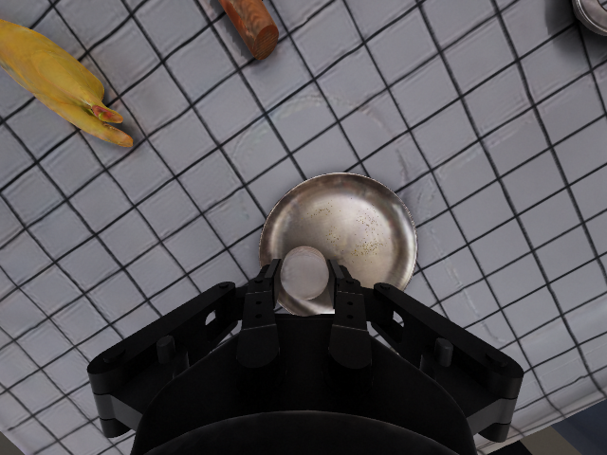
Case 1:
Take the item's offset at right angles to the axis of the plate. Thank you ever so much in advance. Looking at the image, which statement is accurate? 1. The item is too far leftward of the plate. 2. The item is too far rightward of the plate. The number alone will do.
1
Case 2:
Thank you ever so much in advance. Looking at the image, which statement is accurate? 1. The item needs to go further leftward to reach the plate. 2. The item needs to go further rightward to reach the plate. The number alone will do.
2
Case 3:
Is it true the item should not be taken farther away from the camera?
Yes
